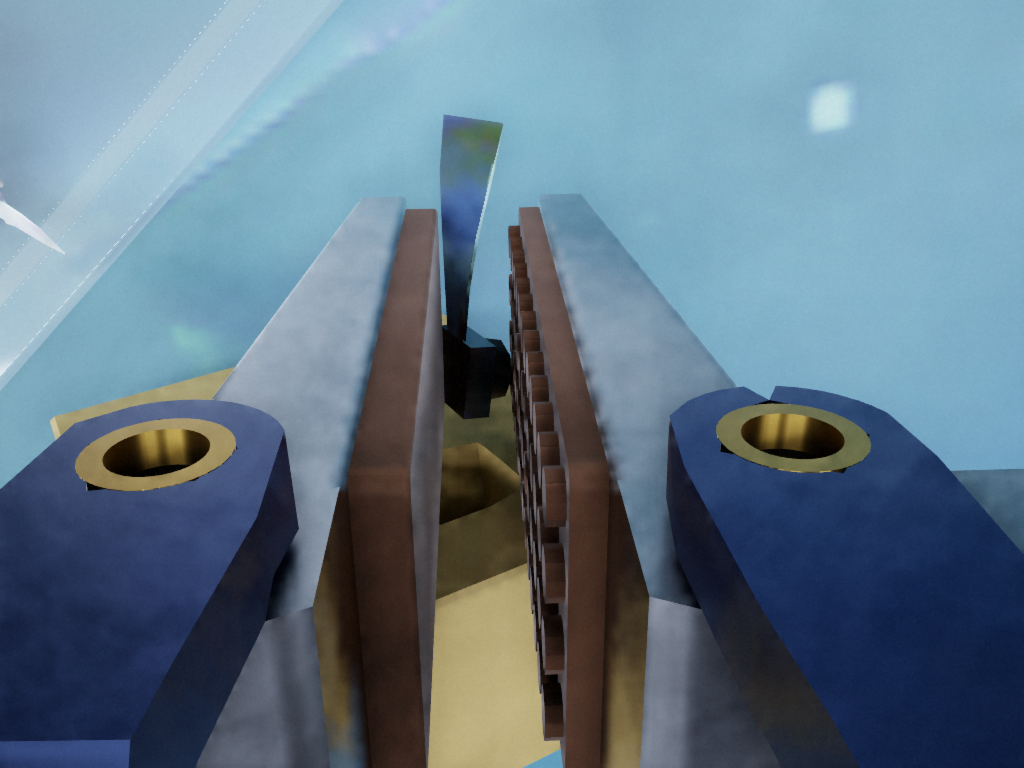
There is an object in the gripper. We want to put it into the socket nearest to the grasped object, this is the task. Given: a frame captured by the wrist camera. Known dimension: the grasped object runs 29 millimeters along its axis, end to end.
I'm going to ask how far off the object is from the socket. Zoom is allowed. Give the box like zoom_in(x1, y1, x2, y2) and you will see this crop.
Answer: zoom_in(140, 60, 750, 670)
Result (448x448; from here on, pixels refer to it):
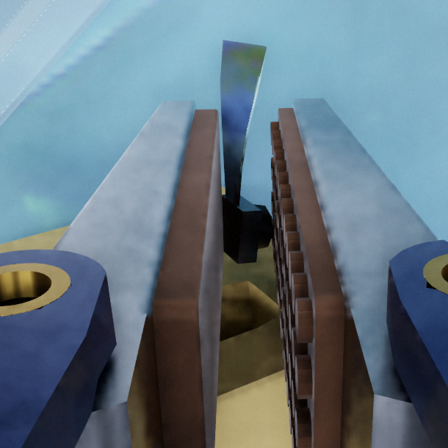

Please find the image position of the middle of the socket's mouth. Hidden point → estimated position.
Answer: x=228, y=308

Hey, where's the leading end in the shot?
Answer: x=243, y=253

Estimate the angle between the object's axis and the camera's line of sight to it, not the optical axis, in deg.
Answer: 68°

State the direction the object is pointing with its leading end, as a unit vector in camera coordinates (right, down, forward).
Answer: [-0.09, 0.93, 0.36]

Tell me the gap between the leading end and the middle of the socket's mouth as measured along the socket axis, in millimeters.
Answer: 4.5 mm

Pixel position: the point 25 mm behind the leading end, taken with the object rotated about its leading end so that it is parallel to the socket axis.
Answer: x=222, y=75

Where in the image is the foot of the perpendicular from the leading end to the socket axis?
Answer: x=224, y=279

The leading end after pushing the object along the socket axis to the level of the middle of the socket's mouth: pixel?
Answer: x=246, y=281

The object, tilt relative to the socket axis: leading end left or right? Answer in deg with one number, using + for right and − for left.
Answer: -11

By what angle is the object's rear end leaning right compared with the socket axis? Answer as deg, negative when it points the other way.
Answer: +11

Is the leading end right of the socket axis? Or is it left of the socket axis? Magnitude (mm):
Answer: Right, 3.0 mm

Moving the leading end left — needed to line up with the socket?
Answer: Yes

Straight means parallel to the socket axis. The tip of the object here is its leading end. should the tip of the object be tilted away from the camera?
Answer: yes

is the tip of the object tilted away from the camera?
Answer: no

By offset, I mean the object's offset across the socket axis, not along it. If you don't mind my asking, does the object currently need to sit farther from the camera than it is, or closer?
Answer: closer

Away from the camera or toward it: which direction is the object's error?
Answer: Away from the camera.
